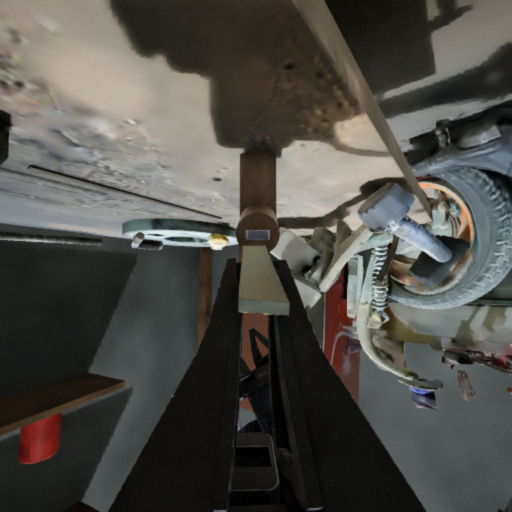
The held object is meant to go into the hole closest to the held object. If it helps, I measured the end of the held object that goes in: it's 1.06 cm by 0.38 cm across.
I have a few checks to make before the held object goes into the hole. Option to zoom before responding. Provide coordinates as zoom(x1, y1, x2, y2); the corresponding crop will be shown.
zoom(220, 210, 330, 320)
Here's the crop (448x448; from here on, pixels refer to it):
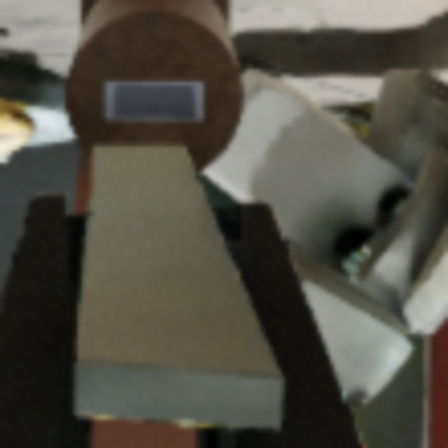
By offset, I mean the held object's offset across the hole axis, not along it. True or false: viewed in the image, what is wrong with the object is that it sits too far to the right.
False
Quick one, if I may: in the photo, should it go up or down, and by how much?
Down, 3 mm
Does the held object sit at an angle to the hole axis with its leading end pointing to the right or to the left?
left
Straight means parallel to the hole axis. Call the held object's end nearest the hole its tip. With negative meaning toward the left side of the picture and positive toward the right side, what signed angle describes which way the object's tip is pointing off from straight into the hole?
-3°
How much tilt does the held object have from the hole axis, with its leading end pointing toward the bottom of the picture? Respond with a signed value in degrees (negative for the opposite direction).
2
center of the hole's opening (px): (154, 100)
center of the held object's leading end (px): (138, 162)
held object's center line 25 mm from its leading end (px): (151, 245)
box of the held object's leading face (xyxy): [91, 144, 185, 180]
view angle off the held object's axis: 16°
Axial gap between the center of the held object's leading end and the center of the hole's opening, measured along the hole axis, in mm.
Unclear when looking along the axis: probably 29 to 45 mm. A look from the side would help.
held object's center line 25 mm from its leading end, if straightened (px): (133, 257)
